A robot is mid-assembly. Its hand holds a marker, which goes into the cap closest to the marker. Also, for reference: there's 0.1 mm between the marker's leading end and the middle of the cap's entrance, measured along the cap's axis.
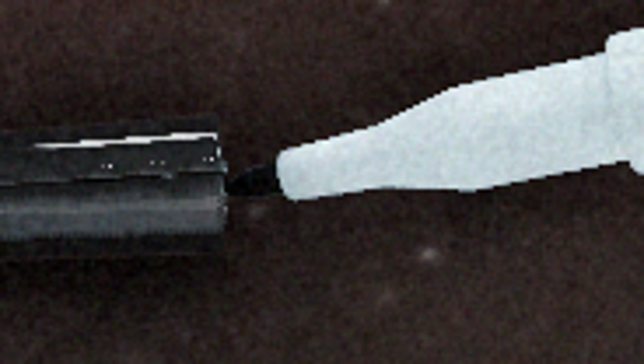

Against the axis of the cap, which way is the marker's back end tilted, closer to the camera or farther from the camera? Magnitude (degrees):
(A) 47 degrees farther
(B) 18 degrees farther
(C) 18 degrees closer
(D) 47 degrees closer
C

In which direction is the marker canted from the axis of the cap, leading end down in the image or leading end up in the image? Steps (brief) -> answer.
Leading end at (224, 189)
30 mm back along its center line: (583, 113)
If it were straight, that would be at (594, 167)
The difference has a component of 54.0 px up in the image
At about 12.61 px/mm, that's 54.0 / 12.61 = 4.3 mm
Its back end leans asin(4.3 / 30) = 8° that way, so its leading end points down in the image
Final answer: Down
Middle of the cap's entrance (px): (223, 183)
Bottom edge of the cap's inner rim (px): (226, 239)
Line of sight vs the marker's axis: 72 degrees
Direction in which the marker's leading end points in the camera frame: [-0.92, 0.19, 0.33]
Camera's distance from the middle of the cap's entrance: 23.5 cm
